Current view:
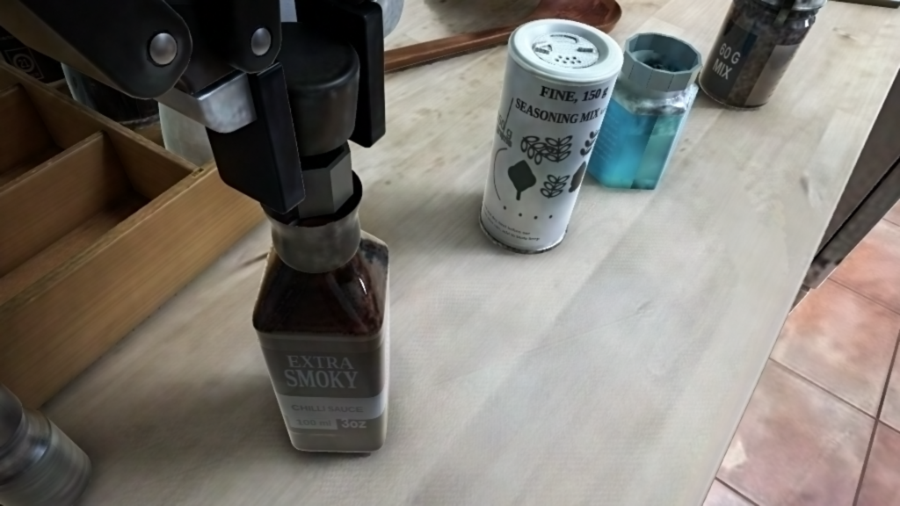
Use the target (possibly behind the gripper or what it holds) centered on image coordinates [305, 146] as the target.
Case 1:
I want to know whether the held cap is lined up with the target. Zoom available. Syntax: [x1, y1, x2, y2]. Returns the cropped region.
[170, 20, 390, 240]
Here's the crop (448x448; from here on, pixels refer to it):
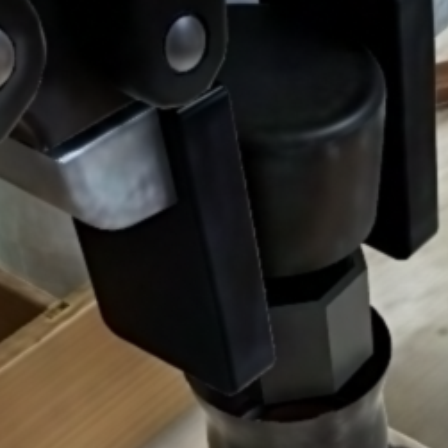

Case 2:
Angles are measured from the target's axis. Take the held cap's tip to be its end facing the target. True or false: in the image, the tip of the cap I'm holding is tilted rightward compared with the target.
False

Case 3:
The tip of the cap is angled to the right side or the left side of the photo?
It is angled to the left side.

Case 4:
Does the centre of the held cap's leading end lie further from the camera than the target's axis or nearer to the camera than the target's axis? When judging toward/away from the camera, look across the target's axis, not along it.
further

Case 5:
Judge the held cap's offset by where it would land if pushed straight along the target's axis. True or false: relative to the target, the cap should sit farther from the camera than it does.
False

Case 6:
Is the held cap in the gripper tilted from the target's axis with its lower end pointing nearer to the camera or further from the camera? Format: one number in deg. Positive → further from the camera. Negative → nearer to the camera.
2.4

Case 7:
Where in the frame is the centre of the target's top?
(274, 256)

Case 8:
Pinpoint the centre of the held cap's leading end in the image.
(264, 202)

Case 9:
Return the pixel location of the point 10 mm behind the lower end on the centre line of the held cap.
(261, 131)

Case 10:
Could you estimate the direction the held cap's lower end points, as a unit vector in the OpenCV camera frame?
[-0.16, 0.62, 0.77]

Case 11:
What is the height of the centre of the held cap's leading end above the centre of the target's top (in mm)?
3.4

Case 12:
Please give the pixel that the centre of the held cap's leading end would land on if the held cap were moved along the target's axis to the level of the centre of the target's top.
(267, 224)
